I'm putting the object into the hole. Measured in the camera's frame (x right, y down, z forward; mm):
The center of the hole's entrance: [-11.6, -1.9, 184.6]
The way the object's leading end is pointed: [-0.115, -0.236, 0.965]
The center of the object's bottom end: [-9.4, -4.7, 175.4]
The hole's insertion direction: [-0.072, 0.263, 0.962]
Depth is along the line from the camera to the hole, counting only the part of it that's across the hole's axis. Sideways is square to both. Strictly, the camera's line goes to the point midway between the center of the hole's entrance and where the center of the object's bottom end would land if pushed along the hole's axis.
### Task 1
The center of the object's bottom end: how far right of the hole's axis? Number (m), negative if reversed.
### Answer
0.0016
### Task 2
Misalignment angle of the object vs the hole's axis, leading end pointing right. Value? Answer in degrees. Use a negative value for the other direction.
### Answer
-4
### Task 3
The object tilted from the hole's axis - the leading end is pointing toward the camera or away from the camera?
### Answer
Away
